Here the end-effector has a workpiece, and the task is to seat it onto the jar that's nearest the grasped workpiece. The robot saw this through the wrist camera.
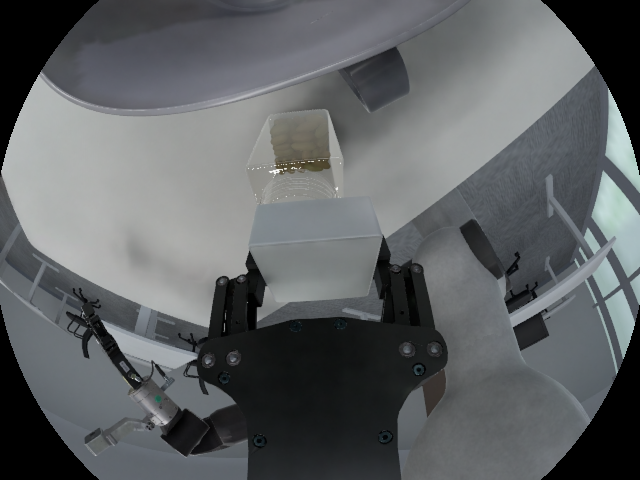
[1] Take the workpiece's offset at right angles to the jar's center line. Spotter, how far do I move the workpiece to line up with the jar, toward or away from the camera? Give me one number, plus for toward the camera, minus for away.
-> +6.6 mm
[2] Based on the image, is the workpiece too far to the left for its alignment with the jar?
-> No
